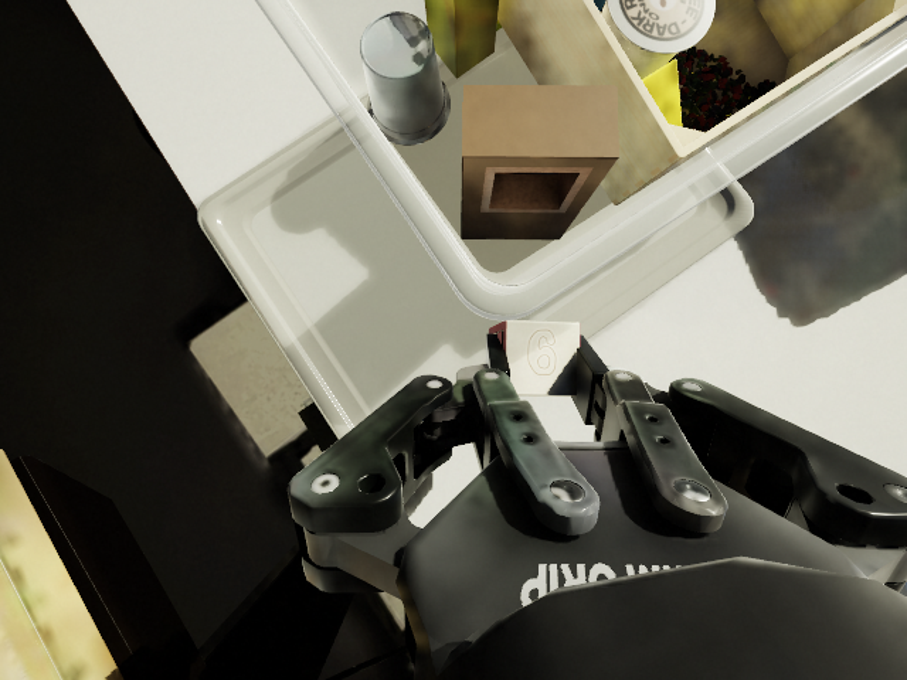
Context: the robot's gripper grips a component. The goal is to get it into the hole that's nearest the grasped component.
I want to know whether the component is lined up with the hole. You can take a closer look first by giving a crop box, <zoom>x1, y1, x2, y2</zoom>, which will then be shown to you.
<zoom>370, 130, 670, 430</zoom>
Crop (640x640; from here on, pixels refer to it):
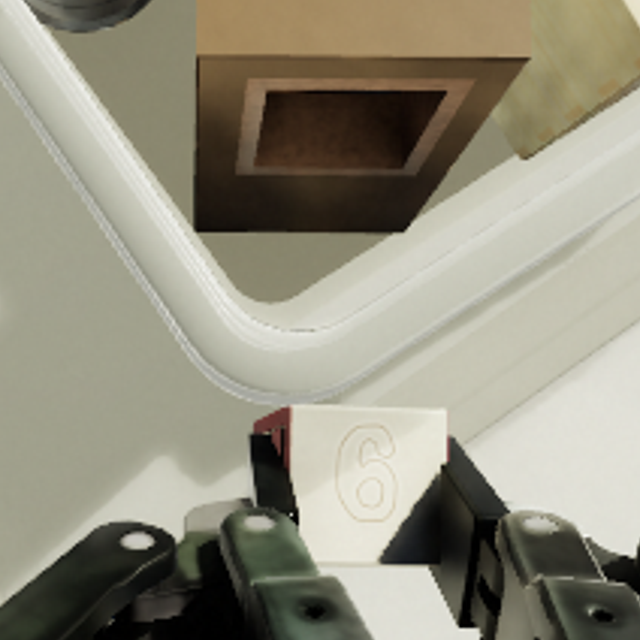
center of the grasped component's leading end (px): (342, 415)
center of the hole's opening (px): (341, 132)
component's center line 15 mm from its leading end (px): (343, 489)
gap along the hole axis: 59.0 mm
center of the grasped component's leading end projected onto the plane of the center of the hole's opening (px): (341, 137)
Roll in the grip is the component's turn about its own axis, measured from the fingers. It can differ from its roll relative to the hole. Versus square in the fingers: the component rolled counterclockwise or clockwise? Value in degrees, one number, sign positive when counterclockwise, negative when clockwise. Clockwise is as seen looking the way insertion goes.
-9.0
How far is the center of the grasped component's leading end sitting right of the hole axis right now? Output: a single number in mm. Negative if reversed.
0.1
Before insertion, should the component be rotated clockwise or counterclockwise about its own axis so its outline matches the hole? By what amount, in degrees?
counterclockwise, 8.7 deg
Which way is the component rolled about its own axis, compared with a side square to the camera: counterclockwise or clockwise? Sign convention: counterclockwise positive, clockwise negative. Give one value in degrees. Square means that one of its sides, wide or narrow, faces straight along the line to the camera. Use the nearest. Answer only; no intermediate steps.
-19.1
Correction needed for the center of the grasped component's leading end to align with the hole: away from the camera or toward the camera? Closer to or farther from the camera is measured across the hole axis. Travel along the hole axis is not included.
toward
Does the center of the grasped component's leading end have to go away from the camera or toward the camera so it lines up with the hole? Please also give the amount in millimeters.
toward, 2.0 mm
